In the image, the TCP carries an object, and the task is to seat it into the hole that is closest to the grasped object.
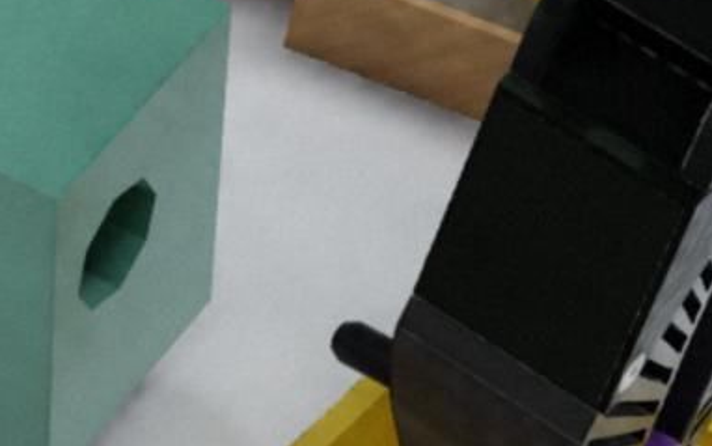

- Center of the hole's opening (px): [117, 244]
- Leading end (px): [337, 335]
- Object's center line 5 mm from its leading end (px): [370, 352]
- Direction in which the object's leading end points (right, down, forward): [-0.83, -0.42, 0.36]
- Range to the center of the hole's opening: 57.0 cm
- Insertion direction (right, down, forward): [-0.86, -0.39, 0.32]
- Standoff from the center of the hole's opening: 32.1 mm
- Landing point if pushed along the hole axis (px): [127, 234]

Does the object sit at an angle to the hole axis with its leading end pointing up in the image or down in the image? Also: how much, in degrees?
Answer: Up, 2°

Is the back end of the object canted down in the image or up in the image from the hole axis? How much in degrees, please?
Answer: Down, 2°

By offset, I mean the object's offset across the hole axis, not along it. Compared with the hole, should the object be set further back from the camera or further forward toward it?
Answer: Further forward

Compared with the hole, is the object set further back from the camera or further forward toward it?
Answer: Further back

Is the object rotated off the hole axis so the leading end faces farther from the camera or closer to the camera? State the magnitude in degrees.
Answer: Farther, 2°

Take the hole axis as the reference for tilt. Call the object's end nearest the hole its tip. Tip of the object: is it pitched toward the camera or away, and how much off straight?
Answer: Away, 2°

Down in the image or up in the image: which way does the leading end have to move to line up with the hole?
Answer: Down

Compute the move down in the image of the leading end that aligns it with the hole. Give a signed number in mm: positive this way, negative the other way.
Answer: 1.8
